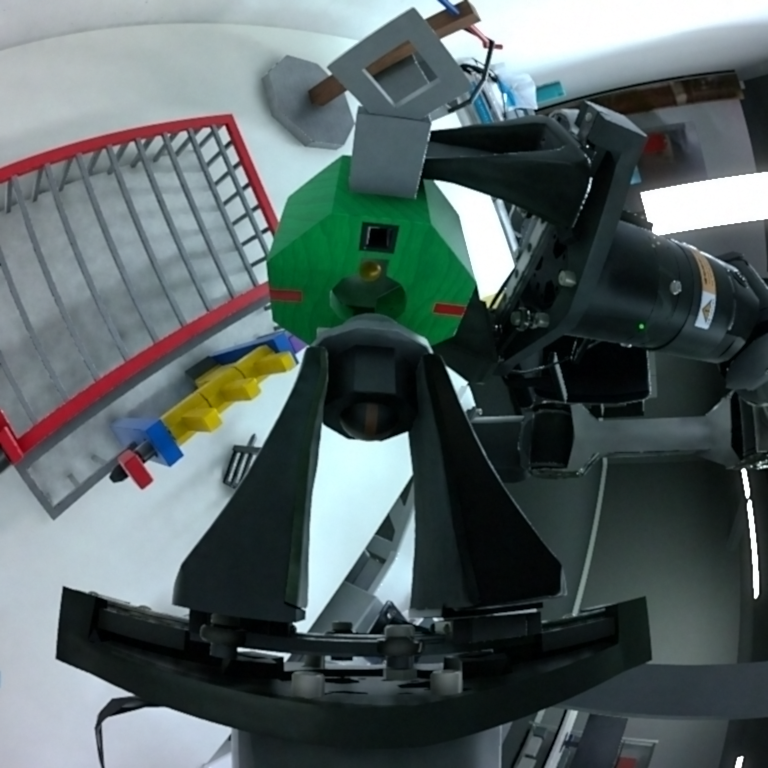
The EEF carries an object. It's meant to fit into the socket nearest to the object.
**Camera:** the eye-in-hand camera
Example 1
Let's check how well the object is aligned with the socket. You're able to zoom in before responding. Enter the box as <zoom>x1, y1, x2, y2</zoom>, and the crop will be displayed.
<zoom>200, 180, 540, 520</zoom>
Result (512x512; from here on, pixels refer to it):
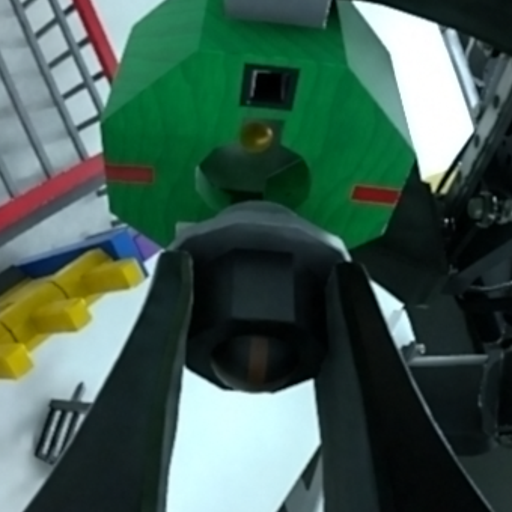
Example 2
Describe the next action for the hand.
Swing the object's rear end 4 deg away from the viewer, pivoting on its leading end. Shift the object 0.9 mm to the left and 8.0 mm toward the viewer. Then slide it straight in.
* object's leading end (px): (257, 235)
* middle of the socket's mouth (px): (254, 182)
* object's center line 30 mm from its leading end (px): (255, 351)
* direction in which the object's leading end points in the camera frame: [-0.01, -0.80, 0.60]
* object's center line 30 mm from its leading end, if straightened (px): (255, 357)
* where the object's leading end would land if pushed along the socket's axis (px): (257, 206)
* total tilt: 4 deg
